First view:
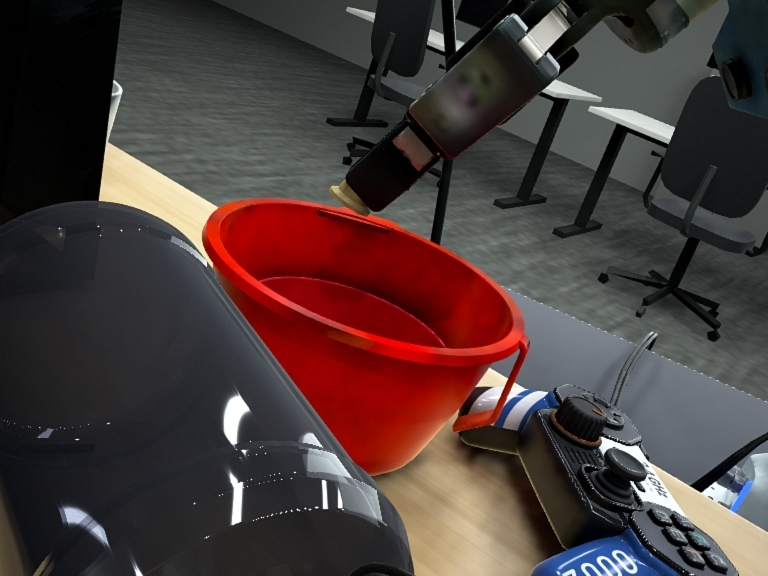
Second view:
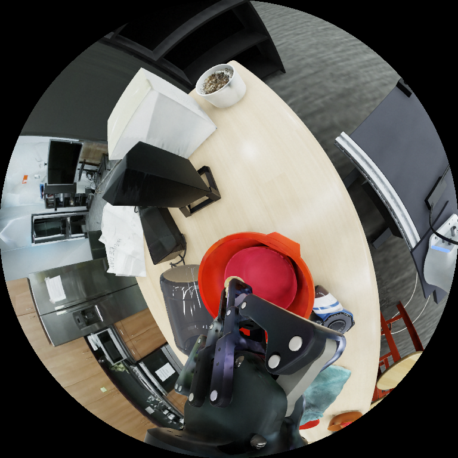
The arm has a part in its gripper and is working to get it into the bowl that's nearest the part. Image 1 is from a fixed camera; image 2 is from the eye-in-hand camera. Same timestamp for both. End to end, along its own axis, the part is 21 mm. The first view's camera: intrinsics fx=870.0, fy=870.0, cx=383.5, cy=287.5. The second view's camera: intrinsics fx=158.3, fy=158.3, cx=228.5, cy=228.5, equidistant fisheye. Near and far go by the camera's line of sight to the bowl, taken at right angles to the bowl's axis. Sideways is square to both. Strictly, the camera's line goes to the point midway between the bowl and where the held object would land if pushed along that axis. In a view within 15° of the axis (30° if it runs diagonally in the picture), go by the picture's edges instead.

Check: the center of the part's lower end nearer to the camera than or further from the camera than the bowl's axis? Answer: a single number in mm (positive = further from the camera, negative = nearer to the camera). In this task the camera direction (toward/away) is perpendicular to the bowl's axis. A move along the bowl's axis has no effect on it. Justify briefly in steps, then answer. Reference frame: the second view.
The second view: leading end at [234, 285], bowl at [248, 296]
The first view: leading end at [348, 202], bowl at [369, 267]
Let g be the gap along the axis, d the offset away from the second view's camera, and s the offset to the right in the second view
s ≈ -18.7 mm
In the second view it looks -0.3 mm out along the axis: 0.6 g + 0.79 d + 0.07 s = -0.3
In the first view it looks 24.2 mm out along the axis: 0.94 g - 0.34 d - 0.01 s = 24.2
Solving: g = 20.4 mm, d = -14.2 mm
Final answer: -14.2

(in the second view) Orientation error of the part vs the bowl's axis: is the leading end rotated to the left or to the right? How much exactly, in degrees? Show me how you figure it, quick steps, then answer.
Leading end at [234, 285]
10 mm back along its center line: [232, 290]
If it were straight, that would be at [230, 289]
The difference has a component of 2.7 px to the right
At about 1.05 px/mm, that's 2.7 / 1.05 = 2.6 mm
Its back end leans asin(2.6 / 10) = 15° that way, so its leading end points to the left
Final answer: 15 degrees left
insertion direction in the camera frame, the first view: [-0.32, 0.88, 0.36]
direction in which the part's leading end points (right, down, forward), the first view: [-0.56, 0.78, 0.26]
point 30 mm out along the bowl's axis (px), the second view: [236, 310]
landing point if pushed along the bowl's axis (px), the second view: [243, 277]
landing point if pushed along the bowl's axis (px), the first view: [335, 243]

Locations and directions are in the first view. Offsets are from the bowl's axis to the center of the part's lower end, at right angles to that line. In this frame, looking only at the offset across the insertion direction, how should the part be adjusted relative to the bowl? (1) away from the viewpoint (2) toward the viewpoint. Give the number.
2

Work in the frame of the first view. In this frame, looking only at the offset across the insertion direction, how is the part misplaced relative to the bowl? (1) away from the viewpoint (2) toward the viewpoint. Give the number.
1
